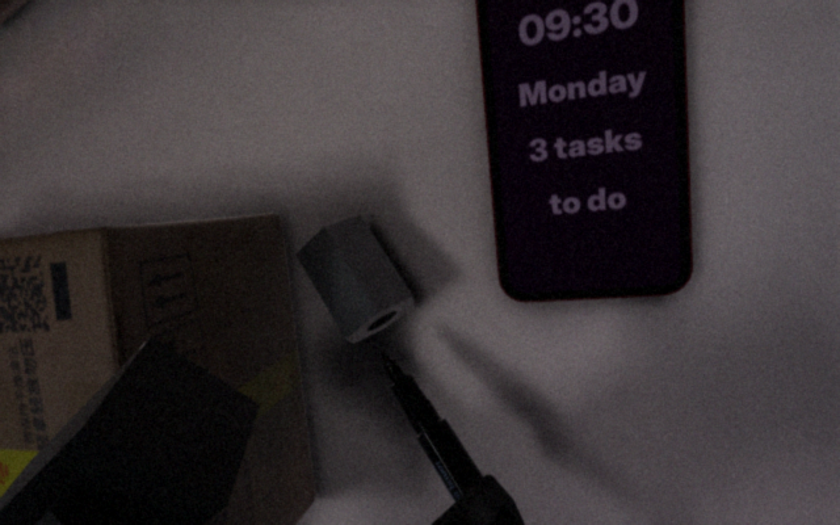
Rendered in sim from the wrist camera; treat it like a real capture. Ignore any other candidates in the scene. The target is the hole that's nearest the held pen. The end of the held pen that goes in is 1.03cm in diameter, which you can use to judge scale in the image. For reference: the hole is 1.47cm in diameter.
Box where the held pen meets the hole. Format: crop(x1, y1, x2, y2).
crop(310, 270, 490, 450)
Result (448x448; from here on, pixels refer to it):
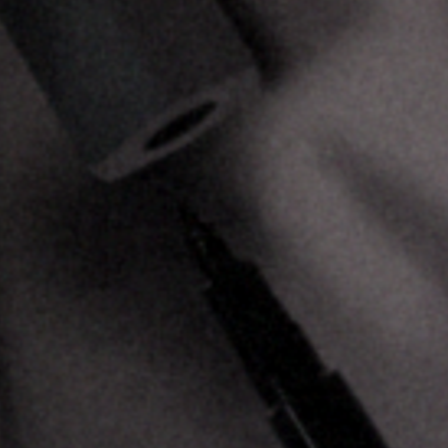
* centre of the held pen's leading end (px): (179, 202)
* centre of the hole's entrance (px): (180, 126)
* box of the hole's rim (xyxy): [142, 101, 217, 150]
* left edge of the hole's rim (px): (142, 150)
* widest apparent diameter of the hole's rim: 88 px
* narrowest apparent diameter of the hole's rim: 18 px
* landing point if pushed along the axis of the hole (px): (149, 152)
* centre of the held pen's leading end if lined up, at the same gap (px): (212, 176)
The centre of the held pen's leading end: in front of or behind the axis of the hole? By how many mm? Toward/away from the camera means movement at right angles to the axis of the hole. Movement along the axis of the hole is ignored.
Hard to tell from this view: somewhere between 1.0 mm in front and 11.0 mm behind. I'd look again from closer, or from another side.
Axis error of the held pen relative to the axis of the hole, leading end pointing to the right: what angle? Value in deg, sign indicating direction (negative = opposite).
-1
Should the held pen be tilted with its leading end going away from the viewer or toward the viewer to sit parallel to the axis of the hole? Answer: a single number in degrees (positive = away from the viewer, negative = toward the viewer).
-5
